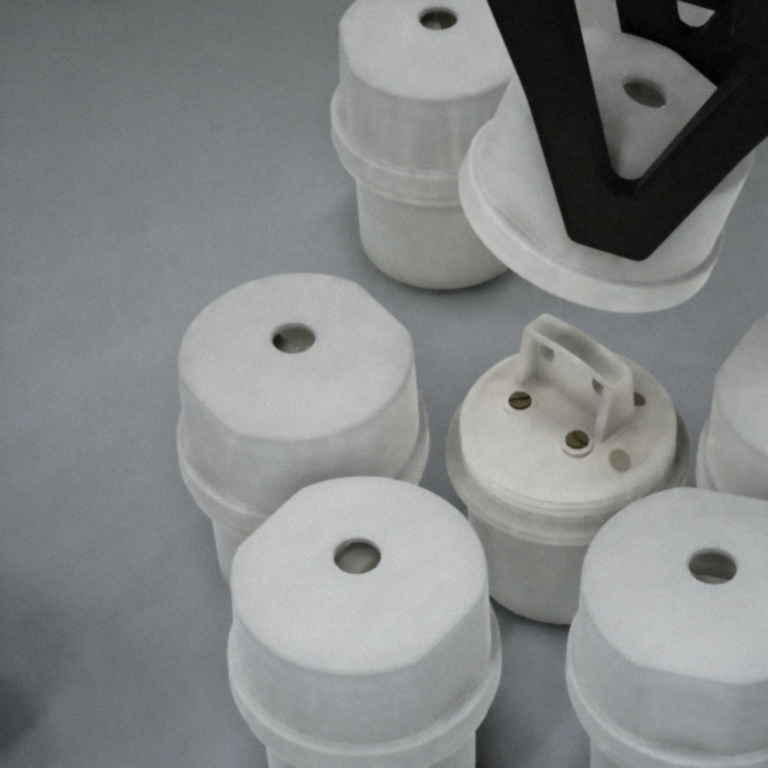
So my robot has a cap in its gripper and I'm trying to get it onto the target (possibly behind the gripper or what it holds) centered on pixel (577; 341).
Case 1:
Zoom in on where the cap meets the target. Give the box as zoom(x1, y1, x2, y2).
zoom(330, 60, 730, 460)
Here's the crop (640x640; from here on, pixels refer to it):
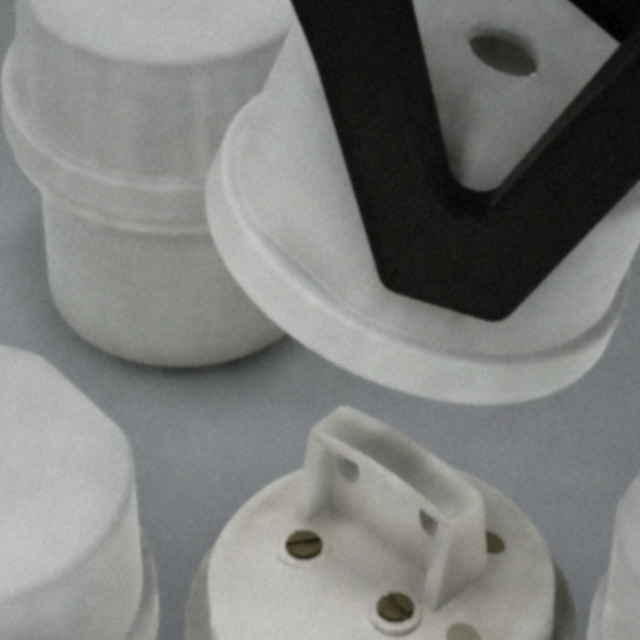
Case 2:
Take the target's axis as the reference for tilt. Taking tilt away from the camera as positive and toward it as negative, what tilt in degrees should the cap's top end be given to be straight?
-3°
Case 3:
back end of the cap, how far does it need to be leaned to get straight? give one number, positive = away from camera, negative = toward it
-3°
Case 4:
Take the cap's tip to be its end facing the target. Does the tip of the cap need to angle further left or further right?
Further right
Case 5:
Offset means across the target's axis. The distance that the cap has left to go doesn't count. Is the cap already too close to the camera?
No
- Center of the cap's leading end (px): (409, 252)
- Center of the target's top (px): (396, 450)
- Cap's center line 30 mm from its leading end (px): (502, 57)
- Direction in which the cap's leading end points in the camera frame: [-0.29, 0.68, 0.67]
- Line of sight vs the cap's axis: 53°
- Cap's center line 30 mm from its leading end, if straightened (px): (415, 51)
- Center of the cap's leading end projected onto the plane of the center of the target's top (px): (405, 416)
